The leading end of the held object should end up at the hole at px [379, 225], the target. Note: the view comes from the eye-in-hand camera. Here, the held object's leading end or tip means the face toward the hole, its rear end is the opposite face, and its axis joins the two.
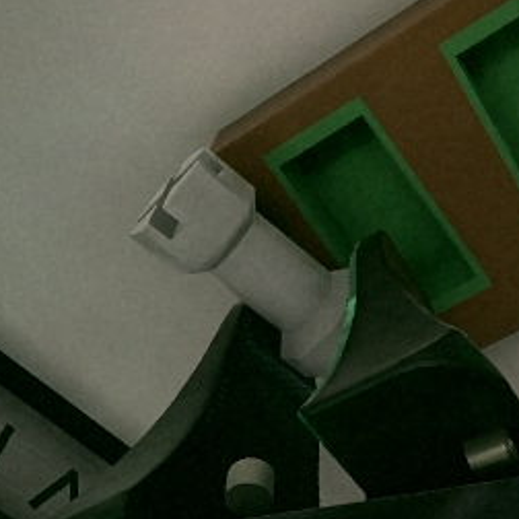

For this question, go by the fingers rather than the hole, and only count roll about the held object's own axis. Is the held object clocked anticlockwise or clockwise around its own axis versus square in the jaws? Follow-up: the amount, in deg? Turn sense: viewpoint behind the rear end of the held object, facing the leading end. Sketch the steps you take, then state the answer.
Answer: Across its leading end, its midline runs from (178, 167) to (345, 303)
Square in the fingers, that would run from (199, 150) to (324, 317)
So it's rolled about 15° anticlockwise
=> Anticlockwise, 15 deg
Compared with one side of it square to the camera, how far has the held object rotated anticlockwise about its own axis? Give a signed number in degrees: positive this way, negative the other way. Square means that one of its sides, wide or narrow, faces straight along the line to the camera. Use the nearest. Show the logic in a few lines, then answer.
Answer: Across its leading end, its midline runs from (178, 167) to (345, 303)
Square to the camera, that would run from (155, 214) to (372, 261)
So it's rolled about 30° clockwise
=> -30
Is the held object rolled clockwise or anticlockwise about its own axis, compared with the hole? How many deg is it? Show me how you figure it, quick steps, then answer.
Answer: Across its leading end, its midline runs from (178, 167) to (345, 303)
Matched to the hole, that would run from (196, 152) to (327, 315)
So it's rolled about 13° anticlockwise
=> Anticlockwise, 13 deg
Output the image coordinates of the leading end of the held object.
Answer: (265, 238)
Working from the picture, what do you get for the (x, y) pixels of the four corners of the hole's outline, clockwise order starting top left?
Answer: (274, 169), (366, 112), (477, 277), (390, 323)
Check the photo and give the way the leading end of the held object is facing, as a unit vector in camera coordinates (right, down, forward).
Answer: [0.01, -0.51, 0.86]
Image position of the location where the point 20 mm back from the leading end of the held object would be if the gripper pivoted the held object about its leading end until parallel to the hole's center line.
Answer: (253, 288)
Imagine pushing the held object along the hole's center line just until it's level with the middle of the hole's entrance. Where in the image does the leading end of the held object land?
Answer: (272, 211)
